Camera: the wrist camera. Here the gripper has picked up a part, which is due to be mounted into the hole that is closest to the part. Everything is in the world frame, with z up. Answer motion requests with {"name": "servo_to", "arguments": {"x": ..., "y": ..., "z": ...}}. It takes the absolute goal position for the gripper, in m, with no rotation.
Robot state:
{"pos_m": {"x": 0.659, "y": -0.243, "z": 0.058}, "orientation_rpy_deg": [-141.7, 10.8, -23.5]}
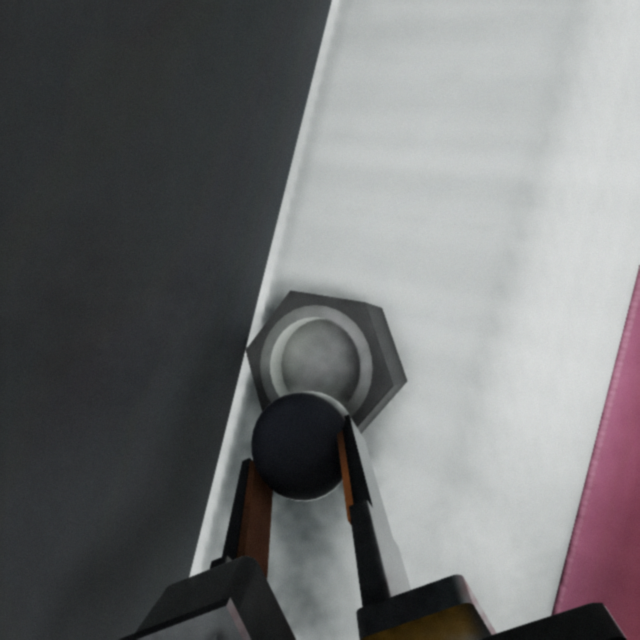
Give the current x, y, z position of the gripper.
{"x": 0.659, "y": -0.243, "z": 0.058}
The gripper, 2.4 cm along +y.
{"name": "servo_to", "arguments": {"x": 0.659, "y": -0.219, "z": 0.058}}
